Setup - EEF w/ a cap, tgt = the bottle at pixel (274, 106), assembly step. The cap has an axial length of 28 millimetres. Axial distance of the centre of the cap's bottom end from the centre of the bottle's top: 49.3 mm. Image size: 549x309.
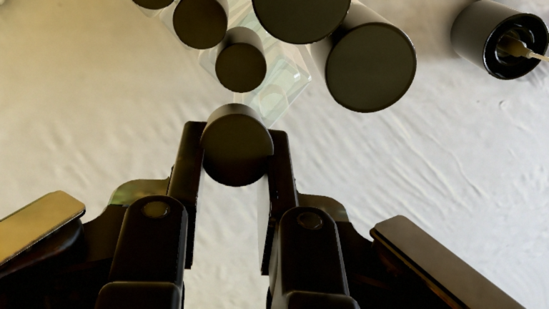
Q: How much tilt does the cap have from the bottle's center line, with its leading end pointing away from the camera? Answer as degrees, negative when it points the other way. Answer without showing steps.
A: +16

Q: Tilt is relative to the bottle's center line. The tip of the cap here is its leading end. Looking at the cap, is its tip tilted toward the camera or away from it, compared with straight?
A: away

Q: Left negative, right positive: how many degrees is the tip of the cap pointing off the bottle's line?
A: -3°

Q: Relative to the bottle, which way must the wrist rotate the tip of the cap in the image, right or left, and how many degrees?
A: Right, 3 degrees

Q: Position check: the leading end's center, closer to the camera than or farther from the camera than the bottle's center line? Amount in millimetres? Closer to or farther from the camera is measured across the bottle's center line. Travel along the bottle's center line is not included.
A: 12.6 mm closer

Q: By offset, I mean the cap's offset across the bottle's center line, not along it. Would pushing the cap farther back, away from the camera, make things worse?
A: No

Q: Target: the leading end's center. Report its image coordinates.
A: [234, 133]

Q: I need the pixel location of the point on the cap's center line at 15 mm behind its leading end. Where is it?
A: [235, 142]

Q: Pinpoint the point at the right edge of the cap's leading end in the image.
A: [265, 130]

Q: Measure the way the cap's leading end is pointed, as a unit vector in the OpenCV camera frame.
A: [-0.10, -0.21, 0.97]

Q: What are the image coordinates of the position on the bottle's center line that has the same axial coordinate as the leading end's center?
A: [285, 163]

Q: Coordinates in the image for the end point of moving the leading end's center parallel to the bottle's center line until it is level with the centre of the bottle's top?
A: [235, 82]
